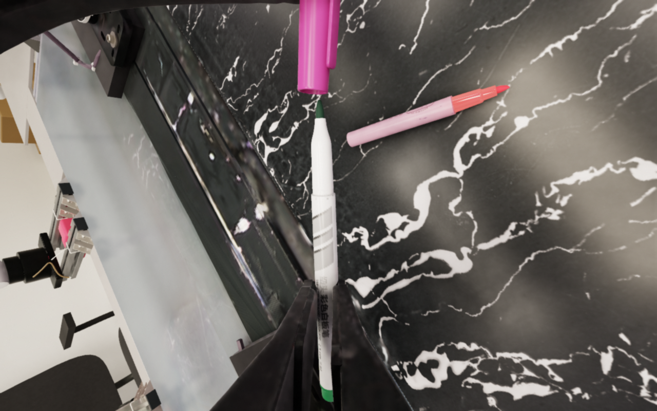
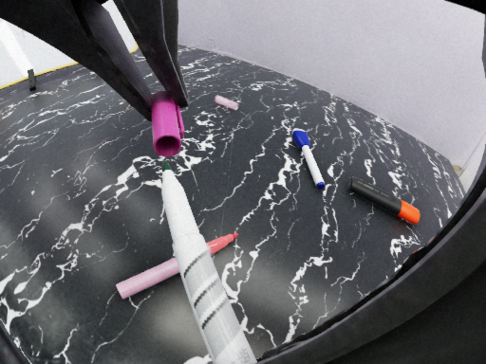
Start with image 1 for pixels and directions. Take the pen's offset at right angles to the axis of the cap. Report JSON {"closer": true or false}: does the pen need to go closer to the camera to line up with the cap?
{"closer": true}
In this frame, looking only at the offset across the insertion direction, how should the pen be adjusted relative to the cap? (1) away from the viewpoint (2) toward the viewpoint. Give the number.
2
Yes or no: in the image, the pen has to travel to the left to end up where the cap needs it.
Yes
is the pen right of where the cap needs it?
yes
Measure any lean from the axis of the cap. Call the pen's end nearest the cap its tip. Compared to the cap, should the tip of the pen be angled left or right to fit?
Right.
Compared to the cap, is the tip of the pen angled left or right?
Left.
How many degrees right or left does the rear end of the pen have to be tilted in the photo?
6° left.
